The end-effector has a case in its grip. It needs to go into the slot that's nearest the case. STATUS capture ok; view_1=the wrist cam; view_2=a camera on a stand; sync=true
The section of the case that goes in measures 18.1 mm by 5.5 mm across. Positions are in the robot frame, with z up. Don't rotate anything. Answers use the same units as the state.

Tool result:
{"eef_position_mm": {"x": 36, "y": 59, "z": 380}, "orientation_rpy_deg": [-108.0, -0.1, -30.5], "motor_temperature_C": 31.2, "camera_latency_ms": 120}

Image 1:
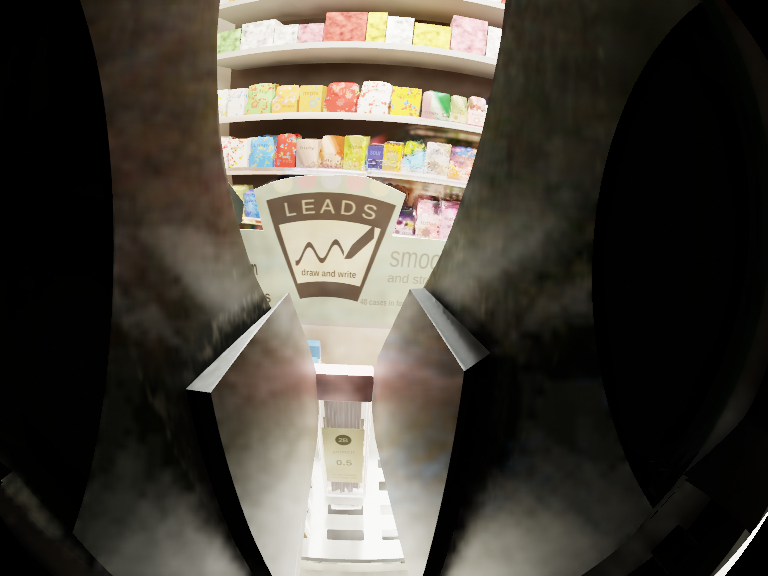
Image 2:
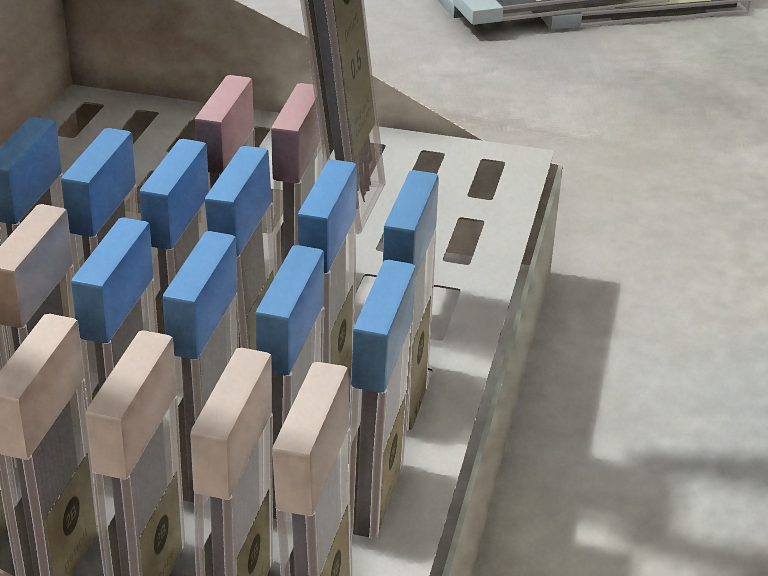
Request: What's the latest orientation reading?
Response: [-108.0, -0.1, -30.5]

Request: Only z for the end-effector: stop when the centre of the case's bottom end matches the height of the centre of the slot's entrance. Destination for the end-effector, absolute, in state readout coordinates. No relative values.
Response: {"x": 36, "y": 59, "z": 360}

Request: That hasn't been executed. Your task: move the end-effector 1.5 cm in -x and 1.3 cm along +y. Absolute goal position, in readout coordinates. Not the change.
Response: {"x": 21, "y": 72, "z": 380}
